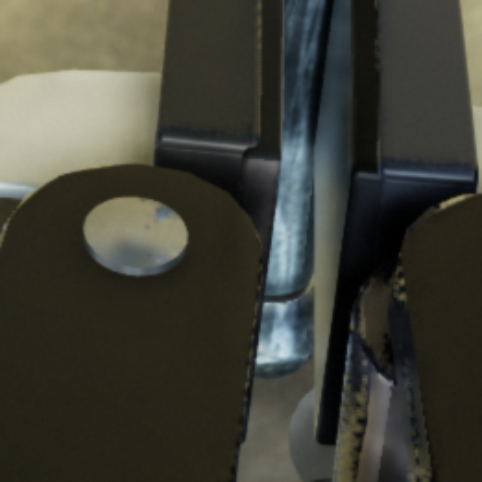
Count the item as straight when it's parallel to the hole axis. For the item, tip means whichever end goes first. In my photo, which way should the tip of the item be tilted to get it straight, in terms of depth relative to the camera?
Away from the camera
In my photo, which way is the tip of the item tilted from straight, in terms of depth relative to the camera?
Toward the camera
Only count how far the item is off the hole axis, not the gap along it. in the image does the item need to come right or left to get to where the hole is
right
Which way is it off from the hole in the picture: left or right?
Left
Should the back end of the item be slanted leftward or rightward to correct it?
It should be slanted rightward.
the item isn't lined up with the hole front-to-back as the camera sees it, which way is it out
back, away from the camera
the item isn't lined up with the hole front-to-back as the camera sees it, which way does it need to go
forward, toward the camera
